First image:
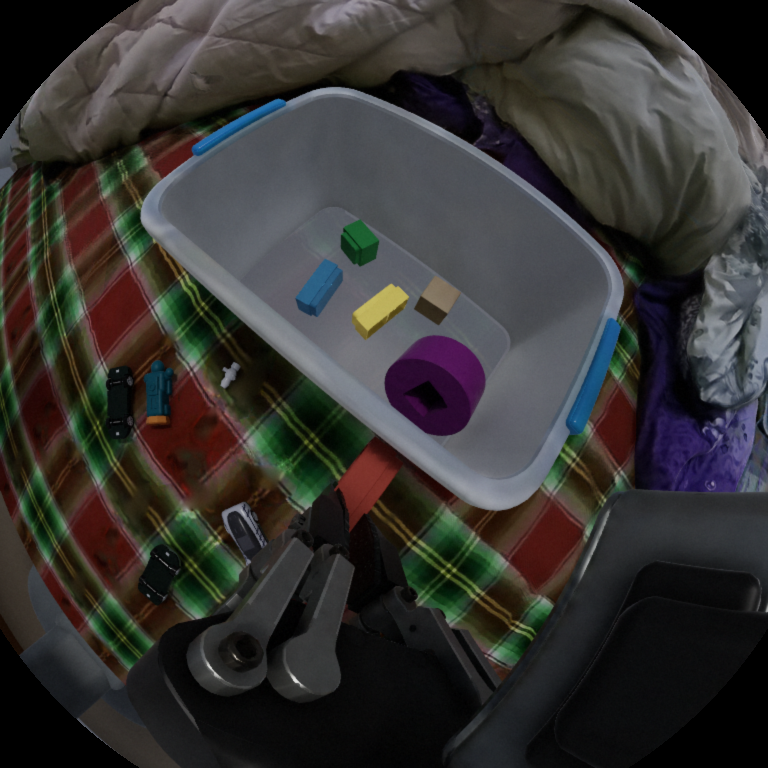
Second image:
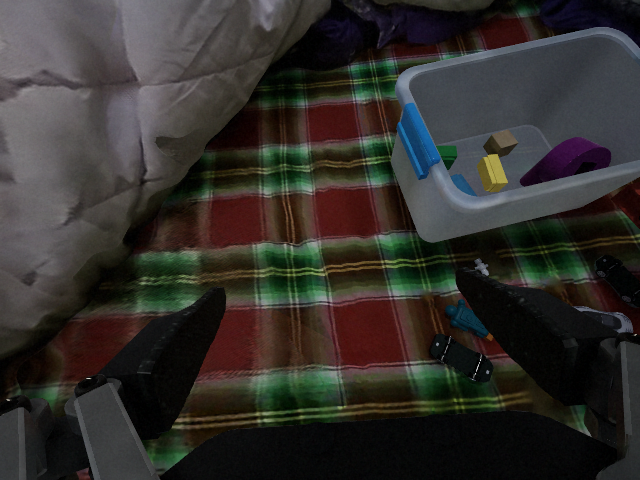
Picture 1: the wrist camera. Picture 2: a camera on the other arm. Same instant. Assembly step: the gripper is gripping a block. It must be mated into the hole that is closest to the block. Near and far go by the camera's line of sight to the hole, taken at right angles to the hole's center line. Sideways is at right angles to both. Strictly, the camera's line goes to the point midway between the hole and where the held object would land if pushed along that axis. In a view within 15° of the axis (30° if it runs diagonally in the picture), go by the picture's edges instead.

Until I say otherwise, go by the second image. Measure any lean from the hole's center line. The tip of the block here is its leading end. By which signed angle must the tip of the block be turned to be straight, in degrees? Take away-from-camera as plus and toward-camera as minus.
+12.9°
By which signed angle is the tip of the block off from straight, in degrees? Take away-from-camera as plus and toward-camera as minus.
-12.9°
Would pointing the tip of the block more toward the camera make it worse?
Yes
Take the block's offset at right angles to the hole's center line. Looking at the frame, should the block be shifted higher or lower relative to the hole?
Lower
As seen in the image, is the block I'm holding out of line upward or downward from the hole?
upward
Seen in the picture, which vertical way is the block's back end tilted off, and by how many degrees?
Down, 13.7°
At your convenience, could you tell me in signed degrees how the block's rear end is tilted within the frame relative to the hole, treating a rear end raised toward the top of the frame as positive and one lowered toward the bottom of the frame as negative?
-13.7°
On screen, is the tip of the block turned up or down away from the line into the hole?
up
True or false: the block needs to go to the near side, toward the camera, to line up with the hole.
False
